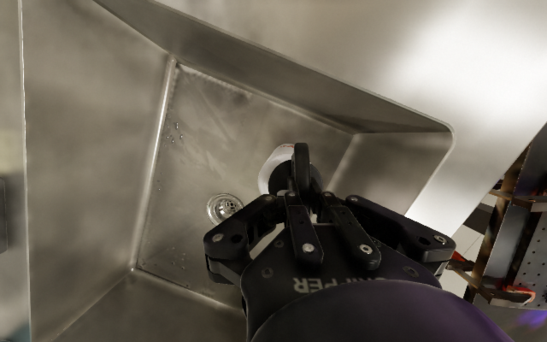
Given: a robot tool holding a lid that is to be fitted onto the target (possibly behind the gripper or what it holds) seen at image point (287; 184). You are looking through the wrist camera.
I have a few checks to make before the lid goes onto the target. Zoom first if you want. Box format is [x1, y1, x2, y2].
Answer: [210, 120, 350, 260]
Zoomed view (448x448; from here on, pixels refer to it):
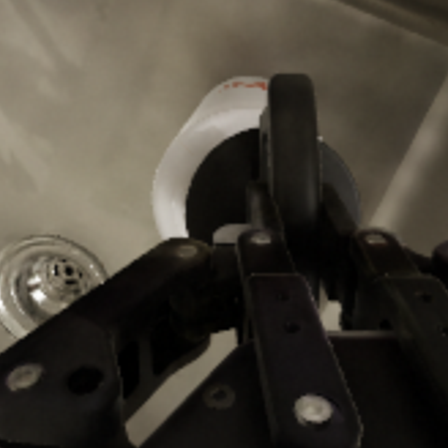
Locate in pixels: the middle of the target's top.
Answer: (246, 206)
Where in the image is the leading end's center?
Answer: (265, 210)
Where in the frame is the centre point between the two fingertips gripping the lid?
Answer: (286, 207)
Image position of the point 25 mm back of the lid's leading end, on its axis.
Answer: (275, 213)
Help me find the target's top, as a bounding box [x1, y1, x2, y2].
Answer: [155, 115, 339, 289]
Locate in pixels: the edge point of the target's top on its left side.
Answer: (155, 208)
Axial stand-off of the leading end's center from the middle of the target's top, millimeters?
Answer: Unclear from this far: roughly 14 to 39 mm. A closer look would help.
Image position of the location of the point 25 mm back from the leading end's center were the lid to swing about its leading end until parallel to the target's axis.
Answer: (267, 232)
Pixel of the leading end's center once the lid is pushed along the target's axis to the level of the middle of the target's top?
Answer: (264, 196)
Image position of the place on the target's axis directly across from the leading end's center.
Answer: (246, 221)
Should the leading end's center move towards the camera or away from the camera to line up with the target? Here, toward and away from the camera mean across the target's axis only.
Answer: Away
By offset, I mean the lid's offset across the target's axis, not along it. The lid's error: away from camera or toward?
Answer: Toward the camera.
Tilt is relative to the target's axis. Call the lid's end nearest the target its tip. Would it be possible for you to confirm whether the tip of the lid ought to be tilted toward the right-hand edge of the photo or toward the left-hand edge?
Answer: It ought to be tilted toward the right-hand edge.
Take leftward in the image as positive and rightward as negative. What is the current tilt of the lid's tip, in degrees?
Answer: 7°
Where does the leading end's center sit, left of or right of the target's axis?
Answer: Right
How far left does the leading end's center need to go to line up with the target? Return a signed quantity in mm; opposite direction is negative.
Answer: 8.4
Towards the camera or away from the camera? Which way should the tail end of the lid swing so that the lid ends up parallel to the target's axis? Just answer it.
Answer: Away
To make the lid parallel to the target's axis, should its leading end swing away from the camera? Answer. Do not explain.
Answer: No
